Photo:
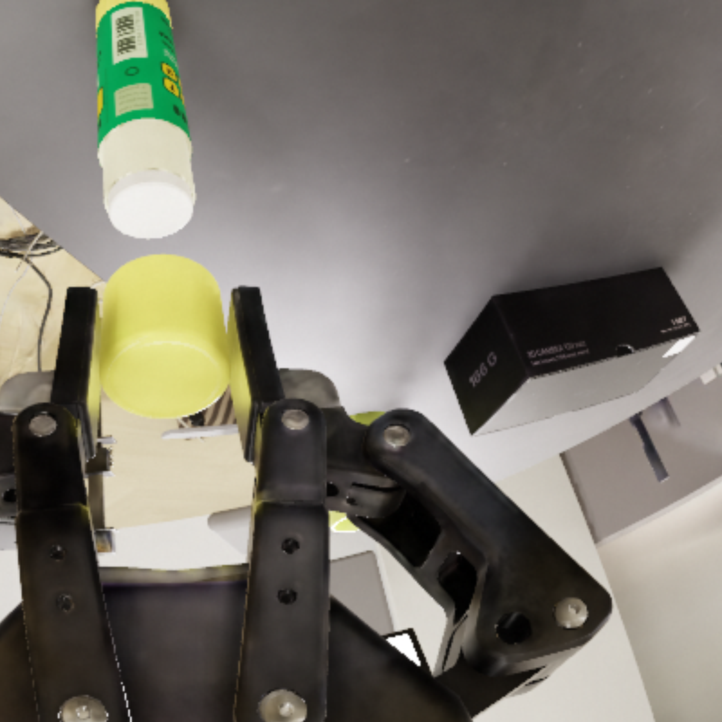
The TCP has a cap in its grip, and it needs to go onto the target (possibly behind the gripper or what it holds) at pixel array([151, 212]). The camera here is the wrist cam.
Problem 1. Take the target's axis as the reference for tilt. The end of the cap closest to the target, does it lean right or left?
It leans right.
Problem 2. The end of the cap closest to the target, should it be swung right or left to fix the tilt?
It should be swung left.
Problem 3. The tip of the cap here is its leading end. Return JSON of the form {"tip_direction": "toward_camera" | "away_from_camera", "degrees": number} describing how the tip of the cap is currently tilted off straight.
{"tip_direction": "away_from_camera", "degrees": 16.3}
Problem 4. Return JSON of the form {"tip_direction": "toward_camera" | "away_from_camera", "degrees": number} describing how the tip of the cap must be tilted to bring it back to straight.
{"tip_direction": "toward_camera", "degrees": 16.3}
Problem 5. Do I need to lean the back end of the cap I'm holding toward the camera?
No.
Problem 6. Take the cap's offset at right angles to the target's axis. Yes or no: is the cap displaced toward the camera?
No
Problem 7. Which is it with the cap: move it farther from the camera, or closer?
Move it closer to the camera, 1.6 mm.
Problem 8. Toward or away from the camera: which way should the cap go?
Toward the camera
